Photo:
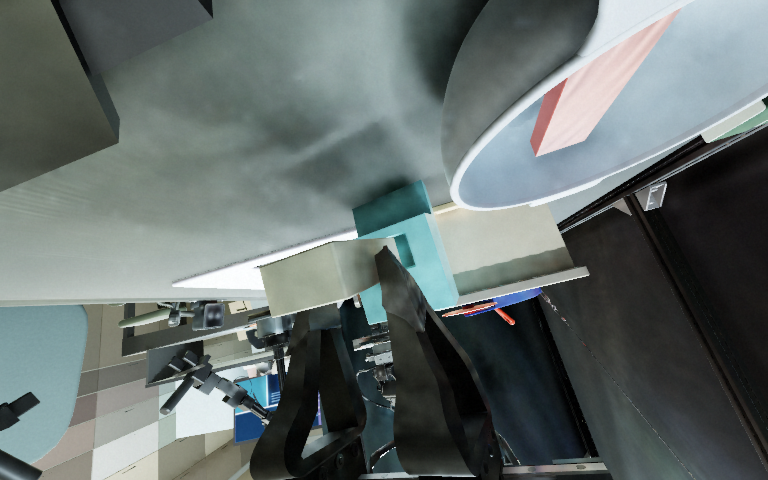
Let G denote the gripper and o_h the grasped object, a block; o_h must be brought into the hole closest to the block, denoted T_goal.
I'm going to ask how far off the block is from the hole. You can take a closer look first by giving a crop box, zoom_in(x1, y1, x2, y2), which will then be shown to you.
zoom_in(230, 160, 450, 380)
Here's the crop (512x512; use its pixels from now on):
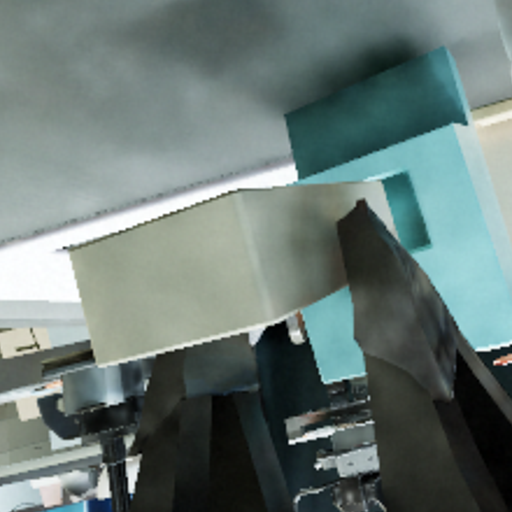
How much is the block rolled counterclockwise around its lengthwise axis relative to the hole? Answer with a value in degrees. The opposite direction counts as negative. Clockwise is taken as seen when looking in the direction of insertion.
-0.9
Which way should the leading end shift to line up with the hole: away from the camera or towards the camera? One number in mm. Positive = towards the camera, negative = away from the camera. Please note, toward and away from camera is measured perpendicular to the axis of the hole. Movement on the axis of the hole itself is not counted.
-4
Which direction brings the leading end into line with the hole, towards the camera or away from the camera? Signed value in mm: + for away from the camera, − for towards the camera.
4
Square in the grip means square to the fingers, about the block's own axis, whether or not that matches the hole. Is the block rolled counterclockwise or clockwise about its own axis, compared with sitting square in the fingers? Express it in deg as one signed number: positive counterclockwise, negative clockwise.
-5.6
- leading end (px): [335, 235]
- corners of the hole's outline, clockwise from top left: [295, 204], [406, 165], [433, 247], [318, 281]
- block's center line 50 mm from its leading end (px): [230, 264]
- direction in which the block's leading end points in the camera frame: [0.36, -0.03, 0.93]
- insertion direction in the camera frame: [0.37, -0.05, 0.93]
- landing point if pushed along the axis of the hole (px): [373, 223]
